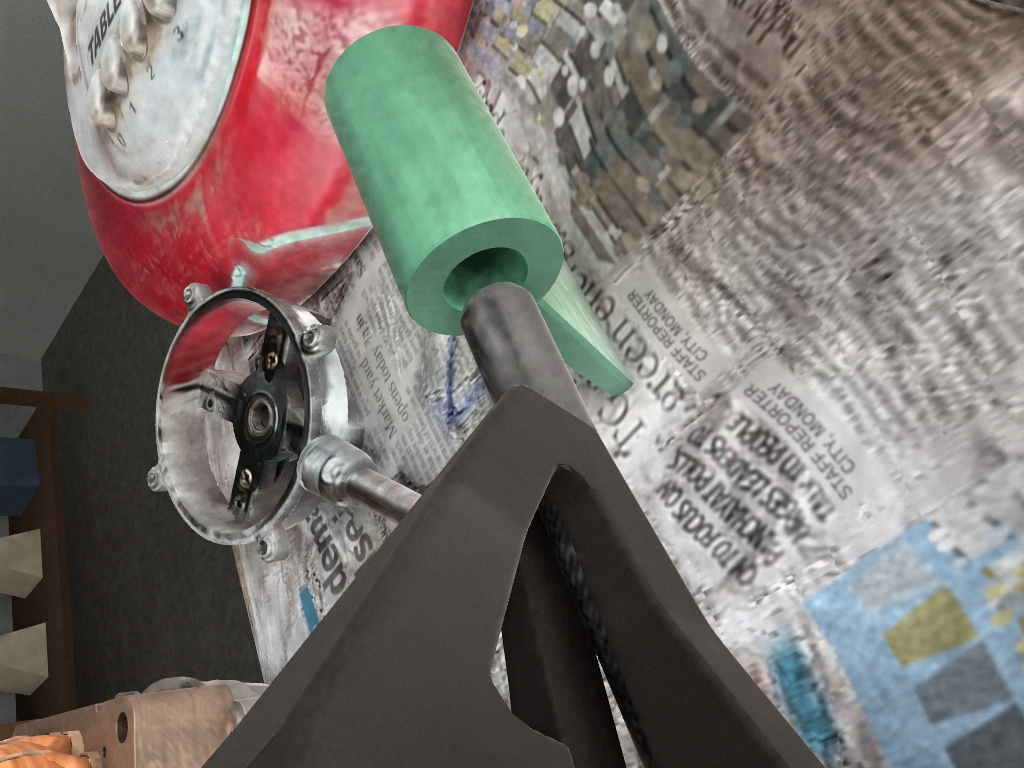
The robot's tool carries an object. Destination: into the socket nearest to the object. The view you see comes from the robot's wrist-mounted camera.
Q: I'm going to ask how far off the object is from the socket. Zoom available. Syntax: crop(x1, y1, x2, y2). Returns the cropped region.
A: crop(360, 180, 560, 380)
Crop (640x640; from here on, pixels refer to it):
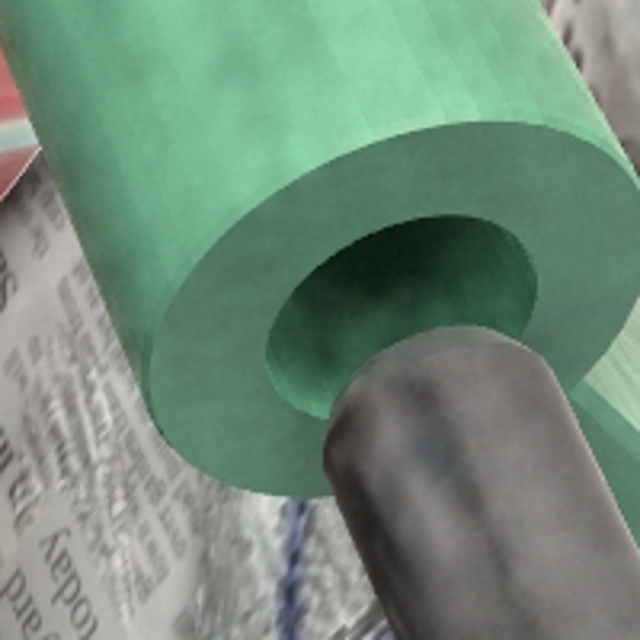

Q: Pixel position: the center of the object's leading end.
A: x=424, y=389

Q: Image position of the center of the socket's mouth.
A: x=405, y=322

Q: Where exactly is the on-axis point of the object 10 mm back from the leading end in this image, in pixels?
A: x=496, y=546

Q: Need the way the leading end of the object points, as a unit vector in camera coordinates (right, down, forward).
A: [-0.36, -0.82, 0.45]

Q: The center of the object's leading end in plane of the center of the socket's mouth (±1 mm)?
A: no

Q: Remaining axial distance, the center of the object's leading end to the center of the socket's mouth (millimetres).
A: 6.0 mm

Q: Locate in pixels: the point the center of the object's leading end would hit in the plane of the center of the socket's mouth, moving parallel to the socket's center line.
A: x=384, y=304

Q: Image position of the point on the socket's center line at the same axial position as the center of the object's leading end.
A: x=446, y=406

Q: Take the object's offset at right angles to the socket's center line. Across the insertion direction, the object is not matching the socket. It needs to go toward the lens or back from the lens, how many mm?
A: Back from the lens, 2.2 mm.

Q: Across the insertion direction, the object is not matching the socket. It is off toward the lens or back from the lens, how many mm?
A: Toward the lens, 2.2 mm.

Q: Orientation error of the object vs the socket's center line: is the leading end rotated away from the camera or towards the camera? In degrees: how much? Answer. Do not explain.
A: towards, 4°
